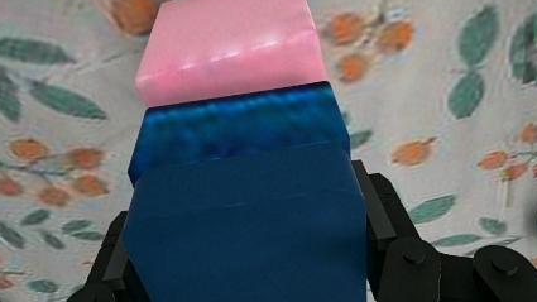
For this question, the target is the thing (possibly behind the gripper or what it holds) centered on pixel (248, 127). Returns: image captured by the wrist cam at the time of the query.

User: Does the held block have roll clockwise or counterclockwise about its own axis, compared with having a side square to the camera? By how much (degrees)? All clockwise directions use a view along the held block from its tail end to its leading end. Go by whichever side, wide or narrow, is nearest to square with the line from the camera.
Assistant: counterclockwise, 6 degrees
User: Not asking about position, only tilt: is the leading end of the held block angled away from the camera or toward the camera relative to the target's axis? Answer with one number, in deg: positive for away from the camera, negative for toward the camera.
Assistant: 5
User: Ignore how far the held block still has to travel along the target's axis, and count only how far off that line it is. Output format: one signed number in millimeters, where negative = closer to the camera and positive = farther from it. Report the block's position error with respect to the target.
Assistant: 3.2
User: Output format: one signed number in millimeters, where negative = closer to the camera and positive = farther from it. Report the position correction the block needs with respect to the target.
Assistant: -3.2
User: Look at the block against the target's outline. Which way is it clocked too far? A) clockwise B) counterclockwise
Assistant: A
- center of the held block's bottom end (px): (251, 160)
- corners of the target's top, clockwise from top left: (129, 83), (316, 33), (346, 163), (198, 198)
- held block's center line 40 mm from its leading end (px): (257, 252)
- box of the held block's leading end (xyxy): [145, 77, 337, 227]
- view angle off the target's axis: 43 degrees
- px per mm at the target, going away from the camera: 1.8
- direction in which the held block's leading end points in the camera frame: [-0.08, -0.50, 0.86]
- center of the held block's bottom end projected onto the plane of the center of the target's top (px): (250, 133)
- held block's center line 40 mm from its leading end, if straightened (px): (255, 259)
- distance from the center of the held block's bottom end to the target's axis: 3.2 mm
